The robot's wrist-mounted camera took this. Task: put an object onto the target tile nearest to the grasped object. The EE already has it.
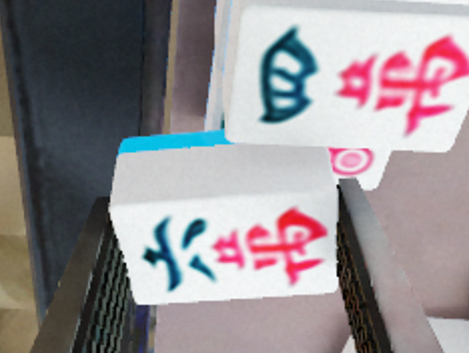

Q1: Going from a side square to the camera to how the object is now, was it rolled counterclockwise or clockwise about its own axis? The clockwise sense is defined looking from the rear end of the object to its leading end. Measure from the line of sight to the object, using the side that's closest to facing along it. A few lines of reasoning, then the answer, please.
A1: Across its leading end, its midline runs from (133,185) to (320,170)
Square to the camera, that would run from (132,180) to (320,175)
So it's rolled about 4° counterclockwise
Answer: counterclockwise
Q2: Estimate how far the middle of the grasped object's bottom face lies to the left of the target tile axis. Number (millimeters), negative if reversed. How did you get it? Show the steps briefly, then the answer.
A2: Leading end at (225,178), target tile at (302,142)
Gap along the axis ≈ 10.3 mm
Pushed straight on, it lands at (224,150)
Its miss has a component of 79.1 px left
Scale that way ≈ 3.61 px/mm
Offset = 79.1 / 3.61 = 21.9 mm
Answer: +21.9
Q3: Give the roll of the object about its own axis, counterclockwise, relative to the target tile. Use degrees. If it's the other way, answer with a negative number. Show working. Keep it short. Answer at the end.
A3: Across its leading end, its midline runs from (133,185) to (320,170)
Matched to the target tile, that would run from (131,171) to (318,184)
So it's rolled about 12° counterclockwise
Answer: +12
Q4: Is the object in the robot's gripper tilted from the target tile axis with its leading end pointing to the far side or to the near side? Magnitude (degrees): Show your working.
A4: If it were straight, the object would be seen about 48° from end-on
It's seen about 44° from end-on
Its rear end leans 48 - 44 = 4° to the near side, so its leading end points to the far side
Answer: 4° to the far side
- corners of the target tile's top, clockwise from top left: (216,84), (414,97), (377,192), (203,182)
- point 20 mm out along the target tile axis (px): (313,197)
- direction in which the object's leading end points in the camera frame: [0.02, -0.57, 0.82]
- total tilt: 4°
